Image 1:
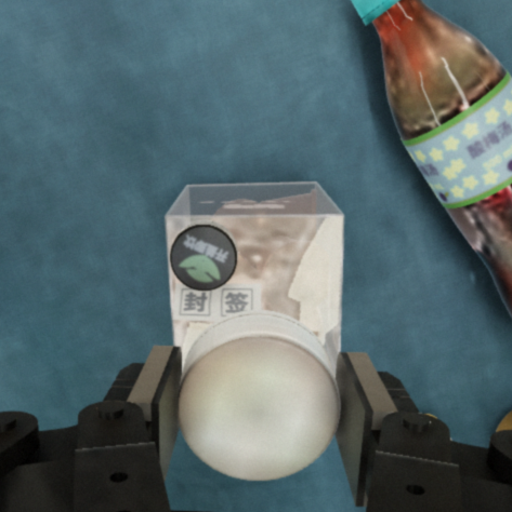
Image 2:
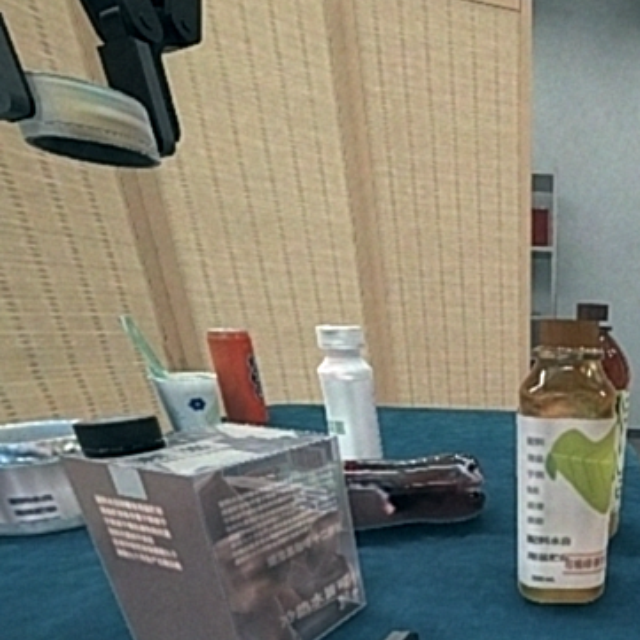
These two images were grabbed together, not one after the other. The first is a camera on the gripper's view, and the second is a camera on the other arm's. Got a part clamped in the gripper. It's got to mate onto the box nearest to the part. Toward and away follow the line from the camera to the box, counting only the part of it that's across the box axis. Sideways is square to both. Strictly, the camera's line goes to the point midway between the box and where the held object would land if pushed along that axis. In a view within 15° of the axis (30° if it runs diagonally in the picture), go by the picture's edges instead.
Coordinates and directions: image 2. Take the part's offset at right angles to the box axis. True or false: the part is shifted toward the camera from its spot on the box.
False
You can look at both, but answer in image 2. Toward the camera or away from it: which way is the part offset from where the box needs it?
Away
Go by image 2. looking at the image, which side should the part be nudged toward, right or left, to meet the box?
right
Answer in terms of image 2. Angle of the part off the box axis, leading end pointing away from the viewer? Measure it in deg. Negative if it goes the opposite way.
-0.8
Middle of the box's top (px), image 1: [256, 301]
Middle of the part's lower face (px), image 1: [257, 380]
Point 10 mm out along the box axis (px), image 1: [256, 308]
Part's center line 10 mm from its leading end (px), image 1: [257, 396]
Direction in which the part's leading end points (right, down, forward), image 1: [0.02, -0.33, 0.94]
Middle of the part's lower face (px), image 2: [97, 153]
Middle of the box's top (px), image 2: [212, 443]
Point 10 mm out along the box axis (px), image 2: [206, 423]
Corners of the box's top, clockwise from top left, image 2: [54, 454], [224, 421], [338, 434], [192, 476]
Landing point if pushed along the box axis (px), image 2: [183, 441]
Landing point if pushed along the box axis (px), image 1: [251, 267]
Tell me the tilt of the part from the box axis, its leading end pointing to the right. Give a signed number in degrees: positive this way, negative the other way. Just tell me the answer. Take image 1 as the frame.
0.2
